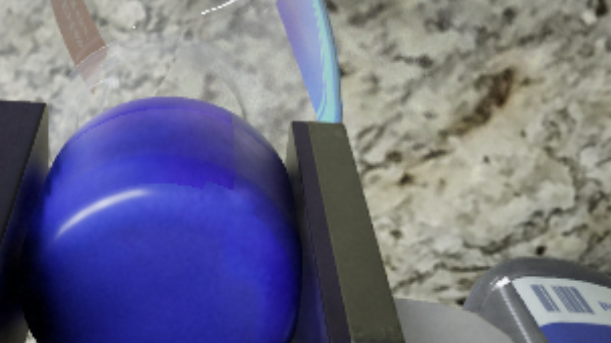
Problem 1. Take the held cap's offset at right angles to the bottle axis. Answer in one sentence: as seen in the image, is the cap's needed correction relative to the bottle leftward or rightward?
Its needed correction is leftward.
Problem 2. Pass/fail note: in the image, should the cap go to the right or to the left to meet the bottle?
To the left
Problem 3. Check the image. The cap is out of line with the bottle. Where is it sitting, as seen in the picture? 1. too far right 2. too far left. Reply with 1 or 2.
1
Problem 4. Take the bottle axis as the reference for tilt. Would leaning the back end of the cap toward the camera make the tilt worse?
No
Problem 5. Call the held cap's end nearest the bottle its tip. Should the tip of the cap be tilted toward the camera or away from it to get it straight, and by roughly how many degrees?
Away from the camera, 2°
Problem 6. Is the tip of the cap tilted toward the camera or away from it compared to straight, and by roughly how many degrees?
Toward the camera, 2°
